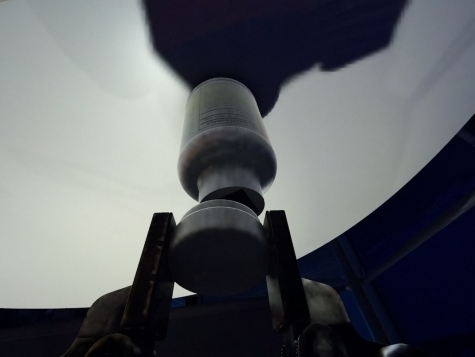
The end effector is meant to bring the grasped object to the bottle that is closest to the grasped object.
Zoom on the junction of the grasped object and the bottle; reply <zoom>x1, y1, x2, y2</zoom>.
<zoom>140, 130, 290, 280</zoom>
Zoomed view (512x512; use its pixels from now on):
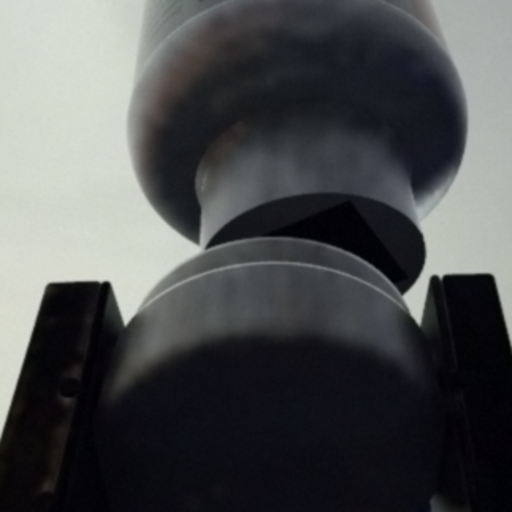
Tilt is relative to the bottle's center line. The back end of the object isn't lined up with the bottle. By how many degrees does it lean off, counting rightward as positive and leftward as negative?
-3°
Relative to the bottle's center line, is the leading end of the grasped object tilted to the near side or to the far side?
far side
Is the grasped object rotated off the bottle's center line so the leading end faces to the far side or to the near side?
far side
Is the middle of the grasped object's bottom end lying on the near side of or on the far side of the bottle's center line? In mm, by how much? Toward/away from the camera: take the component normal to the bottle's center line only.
0.1 mm to the far side
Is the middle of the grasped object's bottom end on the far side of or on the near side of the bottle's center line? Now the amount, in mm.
0.1 mm to the far side
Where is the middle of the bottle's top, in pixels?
[314, 268]
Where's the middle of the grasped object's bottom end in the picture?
[274, 351]
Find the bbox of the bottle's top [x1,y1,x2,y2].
[199, 192, 426, 329]
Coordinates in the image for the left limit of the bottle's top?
[199, 279]
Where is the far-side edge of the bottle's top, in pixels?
[316, 329]
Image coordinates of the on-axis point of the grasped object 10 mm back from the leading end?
[273, 414]
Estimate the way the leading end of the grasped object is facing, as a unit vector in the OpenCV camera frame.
[-0.06, -0.51, 0.86]
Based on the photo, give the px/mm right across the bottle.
7.1
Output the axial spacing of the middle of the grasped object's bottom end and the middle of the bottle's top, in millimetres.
12.3
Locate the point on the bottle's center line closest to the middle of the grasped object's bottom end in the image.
[322, 346]
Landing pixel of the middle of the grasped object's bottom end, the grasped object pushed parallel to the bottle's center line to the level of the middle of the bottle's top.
[270, 273]
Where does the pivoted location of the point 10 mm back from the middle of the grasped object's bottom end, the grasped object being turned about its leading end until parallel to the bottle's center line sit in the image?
[278, 427]
